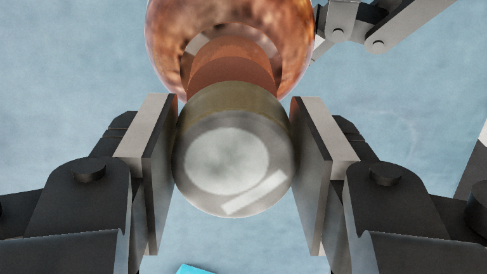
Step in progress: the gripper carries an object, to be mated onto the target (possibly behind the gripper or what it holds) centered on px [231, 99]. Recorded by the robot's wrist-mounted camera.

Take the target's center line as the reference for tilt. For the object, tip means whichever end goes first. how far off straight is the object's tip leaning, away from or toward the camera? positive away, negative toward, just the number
+7°

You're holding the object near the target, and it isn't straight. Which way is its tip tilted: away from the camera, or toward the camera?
away

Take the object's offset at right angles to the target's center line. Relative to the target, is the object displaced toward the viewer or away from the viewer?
Away from the viewer
